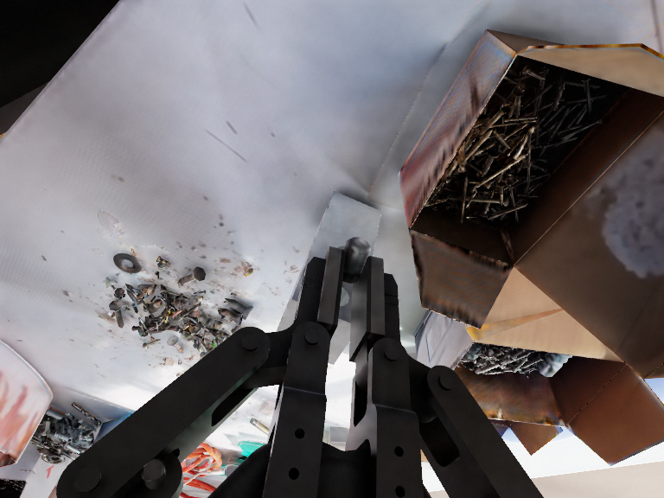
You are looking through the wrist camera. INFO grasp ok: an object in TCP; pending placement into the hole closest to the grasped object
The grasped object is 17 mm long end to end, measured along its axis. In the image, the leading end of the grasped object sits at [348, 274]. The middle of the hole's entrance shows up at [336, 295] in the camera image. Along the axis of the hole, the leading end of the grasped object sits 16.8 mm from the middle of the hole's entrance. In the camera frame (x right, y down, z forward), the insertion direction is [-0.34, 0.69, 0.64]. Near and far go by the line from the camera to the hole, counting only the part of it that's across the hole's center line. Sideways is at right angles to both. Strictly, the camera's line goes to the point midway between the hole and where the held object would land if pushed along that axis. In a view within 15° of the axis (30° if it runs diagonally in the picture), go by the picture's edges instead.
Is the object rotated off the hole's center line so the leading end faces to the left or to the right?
right
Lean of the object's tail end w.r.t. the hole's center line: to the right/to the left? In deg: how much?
7 degrees left
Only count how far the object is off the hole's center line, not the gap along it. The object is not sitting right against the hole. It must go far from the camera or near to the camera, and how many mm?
Far from the camera, by 2.8 mm.
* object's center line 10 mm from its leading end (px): [354, 256]
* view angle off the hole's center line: 44 degrees
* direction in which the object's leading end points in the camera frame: [-0.24, 0.76, 0.60]
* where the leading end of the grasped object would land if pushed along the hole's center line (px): [334, 299]
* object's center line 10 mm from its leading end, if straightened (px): [357, 258]
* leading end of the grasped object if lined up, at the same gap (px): [349, 270]
